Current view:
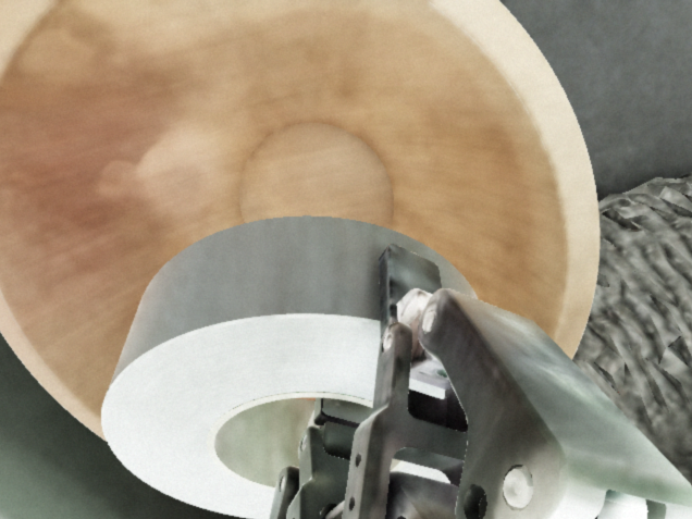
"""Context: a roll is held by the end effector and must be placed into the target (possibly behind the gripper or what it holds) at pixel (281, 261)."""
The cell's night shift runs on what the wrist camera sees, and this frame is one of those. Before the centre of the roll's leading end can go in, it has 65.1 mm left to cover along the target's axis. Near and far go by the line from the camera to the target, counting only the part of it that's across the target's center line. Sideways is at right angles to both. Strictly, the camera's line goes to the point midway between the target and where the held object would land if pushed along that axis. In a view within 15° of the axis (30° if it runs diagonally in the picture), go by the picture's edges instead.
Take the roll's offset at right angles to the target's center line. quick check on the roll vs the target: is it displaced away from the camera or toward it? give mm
away from the camera, 3 mm
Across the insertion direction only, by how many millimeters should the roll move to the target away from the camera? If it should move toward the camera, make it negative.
-3 mm
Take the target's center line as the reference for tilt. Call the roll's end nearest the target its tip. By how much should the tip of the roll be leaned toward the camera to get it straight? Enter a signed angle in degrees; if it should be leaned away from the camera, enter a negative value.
-12.0°
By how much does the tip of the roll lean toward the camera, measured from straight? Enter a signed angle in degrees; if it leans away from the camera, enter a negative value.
12.0°
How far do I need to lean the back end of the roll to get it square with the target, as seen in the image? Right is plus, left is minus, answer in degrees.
-14.7°
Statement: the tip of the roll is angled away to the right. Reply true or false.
false
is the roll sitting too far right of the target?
yes
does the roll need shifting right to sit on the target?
no
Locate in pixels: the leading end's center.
(314, 354)
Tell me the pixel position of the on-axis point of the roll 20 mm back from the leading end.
(313, 390)
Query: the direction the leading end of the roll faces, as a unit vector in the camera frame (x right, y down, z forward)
[-0.03, -0.73, 0.68]
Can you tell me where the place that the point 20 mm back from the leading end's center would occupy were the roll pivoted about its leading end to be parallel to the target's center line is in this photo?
(305, 381)
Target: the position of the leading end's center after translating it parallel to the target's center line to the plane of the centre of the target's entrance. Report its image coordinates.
(335, 290)
